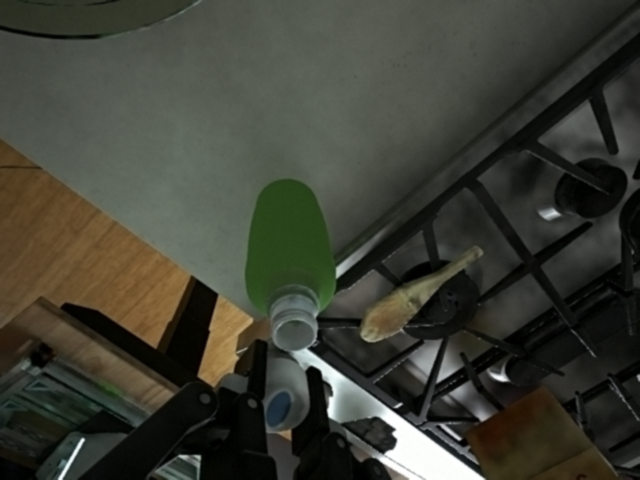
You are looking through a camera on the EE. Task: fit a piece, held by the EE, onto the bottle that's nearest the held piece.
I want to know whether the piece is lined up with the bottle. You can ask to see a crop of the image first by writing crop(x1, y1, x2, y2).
crop(190, 300, 360, 470)
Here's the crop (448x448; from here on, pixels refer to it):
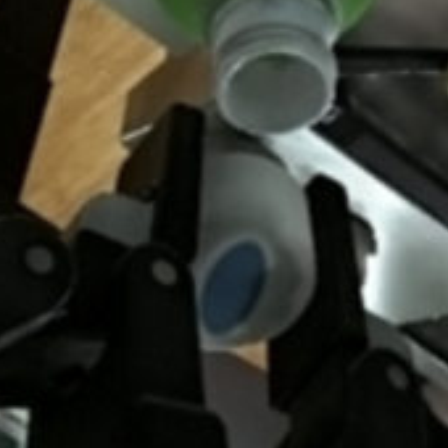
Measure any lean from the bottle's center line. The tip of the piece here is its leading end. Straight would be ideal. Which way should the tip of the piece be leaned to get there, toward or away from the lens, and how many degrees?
Toward the lens, 8°
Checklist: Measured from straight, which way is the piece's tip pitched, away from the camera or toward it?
The tip is pitched 8° away from the camera.
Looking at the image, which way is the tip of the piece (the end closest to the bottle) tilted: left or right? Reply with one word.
left
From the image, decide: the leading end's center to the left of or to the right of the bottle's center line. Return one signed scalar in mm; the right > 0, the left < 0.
-9.7
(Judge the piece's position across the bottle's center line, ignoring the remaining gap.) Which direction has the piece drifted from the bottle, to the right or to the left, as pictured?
It has drifted to the left.
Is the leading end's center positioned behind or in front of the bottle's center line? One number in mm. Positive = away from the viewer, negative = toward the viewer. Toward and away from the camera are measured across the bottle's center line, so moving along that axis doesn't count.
+6.3
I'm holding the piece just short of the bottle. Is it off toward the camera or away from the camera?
It's off away from the camera.
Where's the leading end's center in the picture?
(229, 218)
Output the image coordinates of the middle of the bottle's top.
(275, 93)
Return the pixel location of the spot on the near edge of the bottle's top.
(275, 45)
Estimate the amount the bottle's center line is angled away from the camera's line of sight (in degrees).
43
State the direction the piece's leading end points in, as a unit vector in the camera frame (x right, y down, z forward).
[-0.15, -0.32, 0.94]
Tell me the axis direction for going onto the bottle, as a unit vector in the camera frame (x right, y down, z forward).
[-0.10, -0.45, 0.89]
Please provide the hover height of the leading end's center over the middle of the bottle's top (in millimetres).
26.4
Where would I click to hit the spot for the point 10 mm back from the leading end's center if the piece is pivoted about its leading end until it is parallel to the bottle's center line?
(229, 264)
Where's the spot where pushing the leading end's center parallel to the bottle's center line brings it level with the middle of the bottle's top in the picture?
(231, 117)
